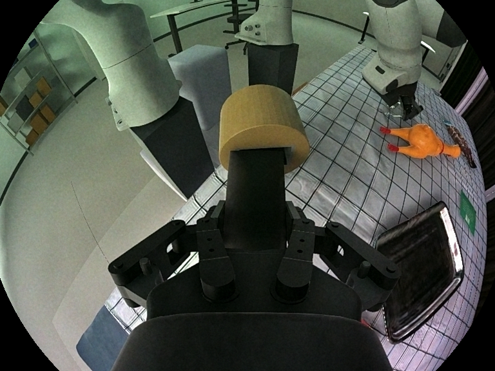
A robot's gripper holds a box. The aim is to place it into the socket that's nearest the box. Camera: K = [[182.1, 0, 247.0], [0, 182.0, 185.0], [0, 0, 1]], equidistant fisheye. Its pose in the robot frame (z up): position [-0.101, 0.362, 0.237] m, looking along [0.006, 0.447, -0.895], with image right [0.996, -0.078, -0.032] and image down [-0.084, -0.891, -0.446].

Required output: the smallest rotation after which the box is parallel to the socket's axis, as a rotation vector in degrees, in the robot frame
[0, 0, 6]

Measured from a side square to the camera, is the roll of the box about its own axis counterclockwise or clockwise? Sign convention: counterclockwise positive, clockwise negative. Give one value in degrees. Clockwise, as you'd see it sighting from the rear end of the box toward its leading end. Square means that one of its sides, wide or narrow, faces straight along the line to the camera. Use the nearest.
1

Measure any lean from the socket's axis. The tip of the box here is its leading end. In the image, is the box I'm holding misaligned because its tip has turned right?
Yes

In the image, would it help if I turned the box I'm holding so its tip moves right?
No

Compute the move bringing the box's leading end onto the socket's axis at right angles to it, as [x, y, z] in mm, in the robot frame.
[8.7, -0.1, -2.6]

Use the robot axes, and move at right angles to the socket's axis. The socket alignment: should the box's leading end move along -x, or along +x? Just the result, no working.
+x
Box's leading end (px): (256, 159)
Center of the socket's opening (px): (265, 157)
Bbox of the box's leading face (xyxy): [229, 149, 283, 167]
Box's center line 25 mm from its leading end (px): (256, 182)
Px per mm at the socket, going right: 1.0
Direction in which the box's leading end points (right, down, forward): [0.04, -0.90, 0.44]
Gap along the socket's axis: 3 mm
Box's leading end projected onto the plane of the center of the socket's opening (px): (256, 156)
